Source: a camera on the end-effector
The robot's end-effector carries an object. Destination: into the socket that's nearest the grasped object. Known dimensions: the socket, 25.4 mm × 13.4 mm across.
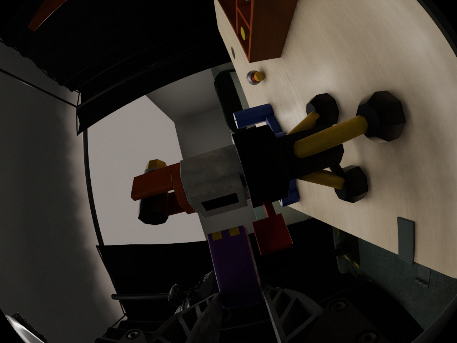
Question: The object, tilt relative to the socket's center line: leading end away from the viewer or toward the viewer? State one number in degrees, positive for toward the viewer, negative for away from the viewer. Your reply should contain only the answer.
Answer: 15

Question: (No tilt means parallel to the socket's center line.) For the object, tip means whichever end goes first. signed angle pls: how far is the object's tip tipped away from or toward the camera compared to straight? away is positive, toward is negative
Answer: -15°

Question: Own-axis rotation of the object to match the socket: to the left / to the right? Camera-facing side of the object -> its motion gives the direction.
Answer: right

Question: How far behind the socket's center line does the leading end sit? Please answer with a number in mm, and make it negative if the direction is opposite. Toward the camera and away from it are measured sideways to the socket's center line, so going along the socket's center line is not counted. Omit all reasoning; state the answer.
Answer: -1.9

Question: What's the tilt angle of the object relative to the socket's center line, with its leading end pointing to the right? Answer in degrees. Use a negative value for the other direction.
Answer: -1

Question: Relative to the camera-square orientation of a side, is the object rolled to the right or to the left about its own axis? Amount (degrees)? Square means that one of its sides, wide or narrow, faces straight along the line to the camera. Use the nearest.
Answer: left, 13°

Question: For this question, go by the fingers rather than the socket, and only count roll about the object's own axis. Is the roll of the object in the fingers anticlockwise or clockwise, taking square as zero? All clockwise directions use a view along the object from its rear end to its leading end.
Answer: anticlockwise

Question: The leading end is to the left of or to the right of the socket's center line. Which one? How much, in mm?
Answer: right, 0.4 mm
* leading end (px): (226, 230)
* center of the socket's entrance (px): (220, 202)
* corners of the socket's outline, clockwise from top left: (200, 202), (236, 192), (239, 202), (206, 211)
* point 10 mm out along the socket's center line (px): (223, 214)
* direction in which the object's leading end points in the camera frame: [-0.22, -0.88, 0.43]
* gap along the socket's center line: 22.7 mm
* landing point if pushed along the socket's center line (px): (220, 200)
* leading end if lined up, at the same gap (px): (226, 231)
